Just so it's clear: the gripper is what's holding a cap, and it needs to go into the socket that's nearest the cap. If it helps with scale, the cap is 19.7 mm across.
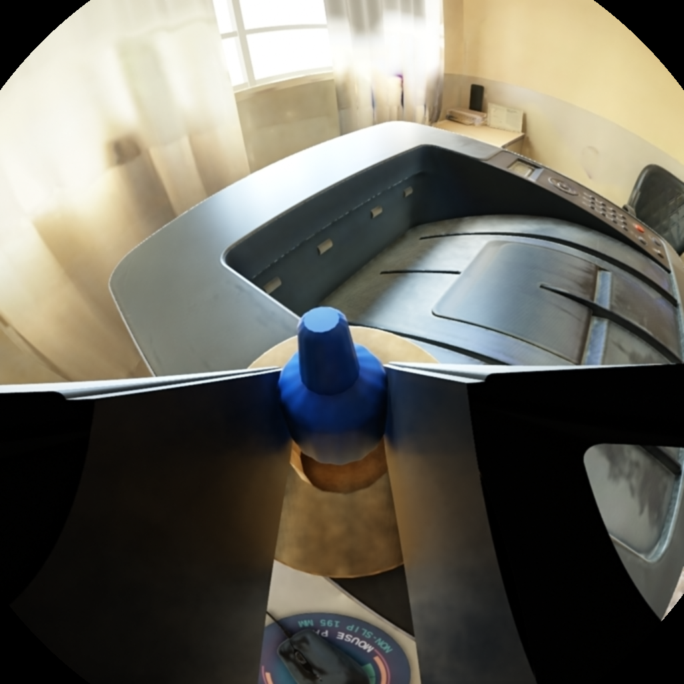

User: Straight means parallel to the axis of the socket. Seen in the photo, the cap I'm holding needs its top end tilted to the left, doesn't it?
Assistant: Yes
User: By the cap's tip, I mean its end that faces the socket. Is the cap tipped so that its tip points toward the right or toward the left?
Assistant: Its tip points toward the left.
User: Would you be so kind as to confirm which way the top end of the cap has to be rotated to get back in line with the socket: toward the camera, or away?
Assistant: Toward
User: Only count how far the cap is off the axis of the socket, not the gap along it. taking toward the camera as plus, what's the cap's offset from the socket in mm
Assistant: -2.3 mm
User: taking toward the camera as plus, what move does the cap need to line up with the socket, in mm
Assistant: +2.3 mm
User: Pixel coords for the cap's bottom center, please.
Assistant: [337, 417]
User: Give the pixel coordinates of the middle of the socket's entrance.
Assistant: [340, 437]
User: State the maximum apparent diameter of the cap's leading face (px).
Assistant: 98 px
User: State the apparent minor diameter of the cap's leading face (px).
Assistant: 87 px
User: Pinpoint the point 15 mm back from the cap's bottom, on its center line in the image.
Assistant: [330, 376]
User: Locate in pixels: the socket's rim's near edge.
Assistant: [355, 491]
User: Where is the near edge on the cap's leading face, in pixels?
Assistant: [350, 463]
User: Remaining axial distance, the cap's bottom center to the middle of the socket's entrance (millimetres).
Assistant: 6.5 mm
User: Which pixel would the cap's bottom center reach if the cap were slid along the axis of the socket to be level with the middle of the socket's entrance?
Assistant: [340, 427]
